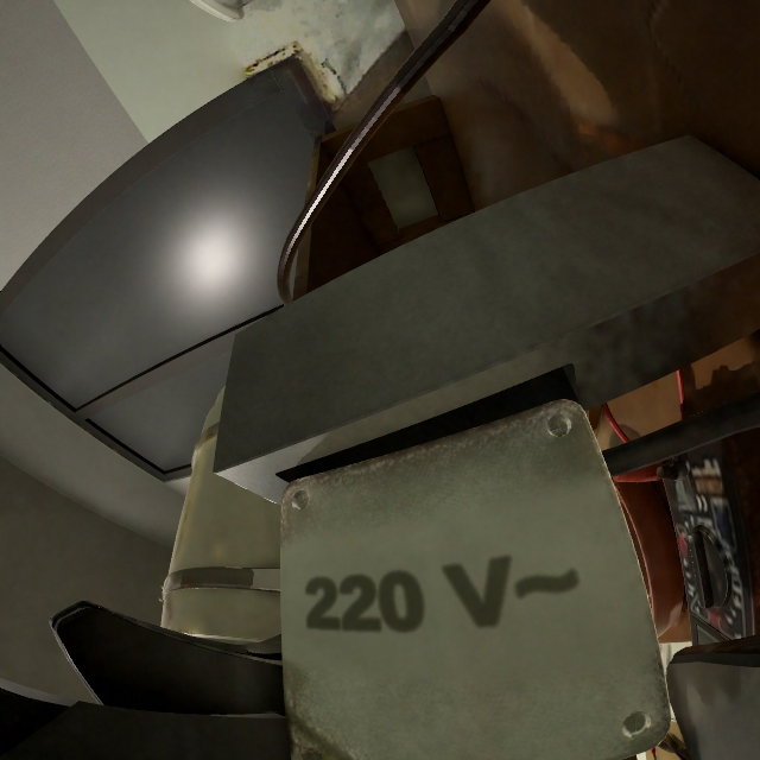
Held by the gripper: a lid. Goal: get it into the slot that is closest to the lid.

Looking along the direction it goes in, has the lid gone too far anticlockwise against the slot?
No
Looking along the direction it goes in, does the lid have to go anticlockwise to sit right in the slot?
Yes
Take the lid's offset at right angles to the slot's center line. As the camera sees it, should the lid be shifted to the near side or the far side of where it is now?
the near side
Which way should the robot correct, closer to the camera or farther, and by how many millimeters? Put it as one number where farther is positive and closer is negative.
-2 mm
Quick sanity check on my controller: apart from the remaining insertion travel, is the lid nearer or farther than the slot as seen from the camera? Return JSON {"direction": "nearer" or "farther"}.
{"direction": "farther"}
